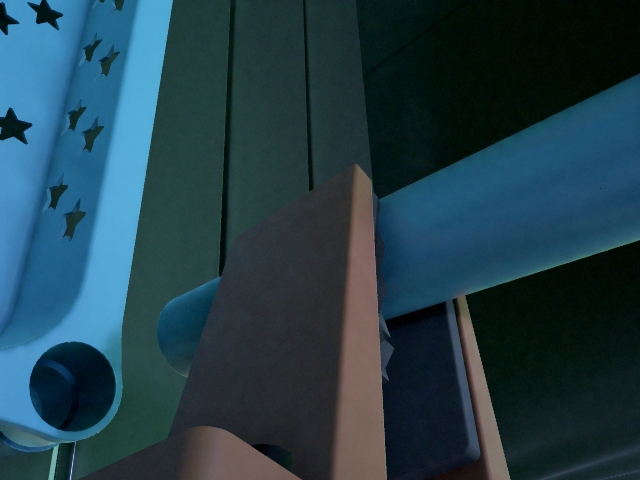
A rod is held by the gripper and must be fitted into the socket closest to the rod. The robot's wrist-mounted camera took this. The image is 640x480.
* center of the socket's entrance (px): [75, 385]
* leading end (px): [187, 338]
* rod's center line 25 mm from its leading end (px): [276, 303]
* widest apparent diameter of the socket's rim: 90 px
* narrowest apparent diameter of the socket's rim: 85 px
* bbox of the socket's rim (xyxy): [30, 341, 115, 431]
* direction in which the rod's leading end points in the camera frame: [-0.78, 0.35, 0.52]
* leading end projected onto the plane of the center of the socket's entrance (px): [123, 363]

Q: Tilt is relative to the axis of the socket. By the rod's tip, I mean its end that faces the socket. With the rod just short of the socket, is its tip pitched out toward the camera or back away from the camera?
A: Out toward the camera

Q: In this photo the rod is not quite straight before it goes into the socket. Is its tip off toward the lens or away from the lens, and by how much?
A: Toward the lens, 6.3°

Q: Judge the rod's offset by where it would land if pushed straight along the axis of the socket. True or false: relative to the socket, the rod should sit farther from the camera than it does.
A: False

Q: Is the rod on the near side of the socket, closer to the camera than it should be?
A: No

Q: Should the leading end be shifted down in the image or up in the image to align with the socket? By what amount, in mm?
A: 1 mm down
